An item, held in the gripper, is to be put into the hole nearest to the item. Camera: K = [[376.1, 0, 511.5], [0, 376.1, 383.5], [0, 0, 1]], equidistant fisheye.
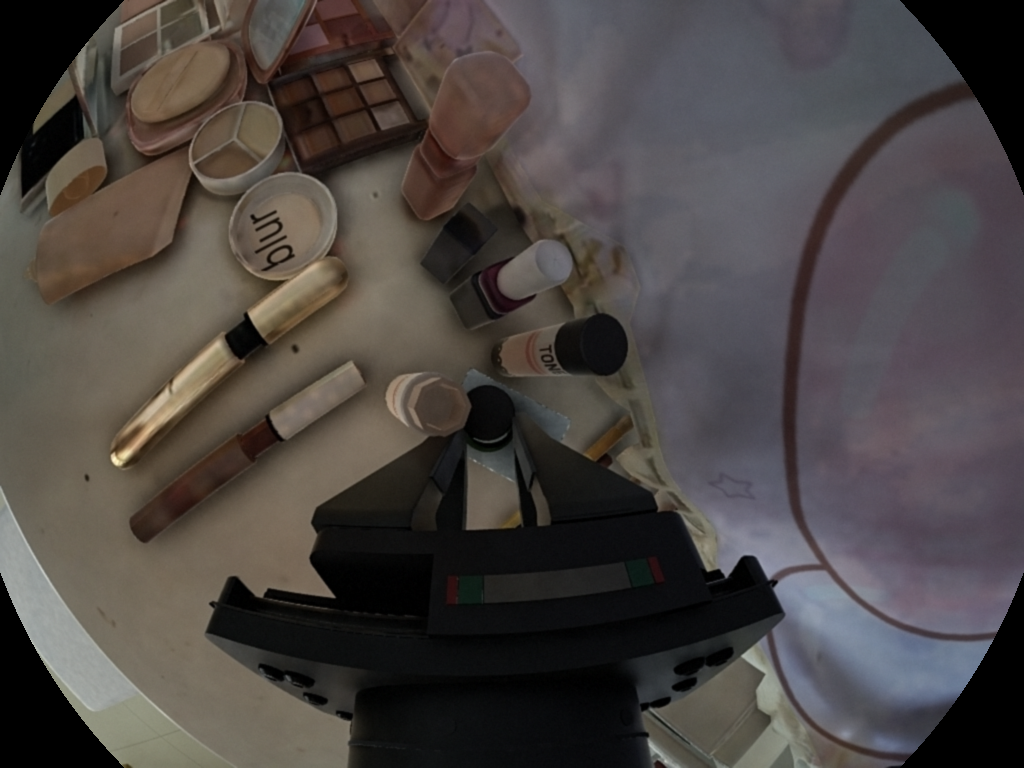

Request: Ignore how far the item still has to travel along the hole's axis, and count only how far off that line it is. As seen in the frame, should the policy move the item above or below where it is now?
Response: Below
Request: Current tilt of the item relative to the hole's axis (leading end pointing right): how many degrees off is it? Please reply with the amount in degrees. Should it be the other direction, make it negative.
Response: -3
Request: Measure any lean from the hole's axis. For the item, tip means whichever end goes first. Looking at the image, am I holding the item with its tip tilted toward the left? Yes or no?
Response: Yes
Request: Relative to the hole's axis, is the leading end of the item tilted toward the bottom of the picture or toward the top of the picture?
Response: down
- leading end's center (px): (488, 417)
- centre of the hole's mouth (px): (487, 423)
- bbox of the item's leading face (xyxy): [463, 393, 513, 443]
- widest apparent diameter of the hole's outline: 52 px
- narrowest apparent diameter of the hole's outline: 52 px
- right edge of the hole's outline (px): (514, 423)
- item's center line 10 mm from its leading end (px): (487, 414)
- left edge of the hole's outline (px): (461, 423)
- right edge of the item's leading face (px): (513, 418)
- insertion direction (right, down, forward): [0.03, 0.12, 0.99]
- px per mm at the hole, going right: 2.5
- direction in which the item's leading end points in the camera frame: [-0.02, 0.21, 0.98]
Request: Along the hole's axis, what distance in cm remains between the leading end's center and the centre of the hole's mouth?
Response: Can't tell exactly when looking along the axis: about 0.00 to 1.50 cm. A side view would settle it.
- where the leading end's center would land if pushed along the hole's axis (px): (488, 418)
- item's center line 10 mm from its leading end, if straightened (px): (485, 417)
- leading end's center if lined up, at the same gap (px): (487, 423)
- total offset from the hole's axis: 0.22 cm
